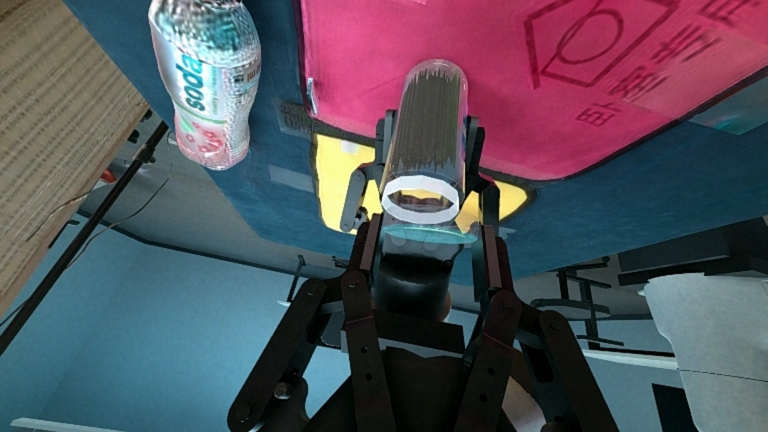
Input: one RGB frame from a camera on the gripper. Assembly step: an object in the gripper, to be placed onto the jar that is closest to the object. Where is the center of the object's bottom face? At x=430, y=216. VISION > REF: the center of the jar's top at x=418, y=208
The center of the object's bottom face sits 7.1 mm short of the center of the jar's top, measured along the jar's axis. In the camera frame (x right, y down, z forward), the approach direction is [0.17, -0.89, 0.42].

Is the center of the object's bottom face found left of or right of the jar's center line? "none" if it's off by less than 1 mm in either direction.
Right
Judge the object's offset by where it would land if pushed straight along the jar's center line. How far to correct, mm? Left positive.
7.4 mm
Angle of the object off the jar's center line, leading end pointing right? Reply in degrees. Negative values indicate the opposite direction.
-1.1
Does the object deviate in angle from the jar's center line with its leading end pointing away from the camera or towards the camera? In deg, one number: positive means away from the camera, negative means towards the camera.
-13.9
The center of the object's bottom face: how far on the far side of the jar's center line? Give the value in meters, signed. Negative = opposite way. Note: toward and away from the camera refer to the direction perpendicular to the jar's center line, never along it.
-0.0046
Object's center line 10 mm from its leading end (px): x=428, y=233
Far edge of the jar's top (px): x=417, y=224
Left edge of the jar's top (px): x=381, y=204
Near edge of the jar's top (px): x=420, y=187
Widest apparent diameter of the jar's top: 77 px
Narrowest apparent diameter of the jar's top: 36 px
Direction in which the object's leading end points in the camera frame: [0.13, -0.97, 0.20]
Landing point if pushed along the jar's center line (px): x=431, y=206
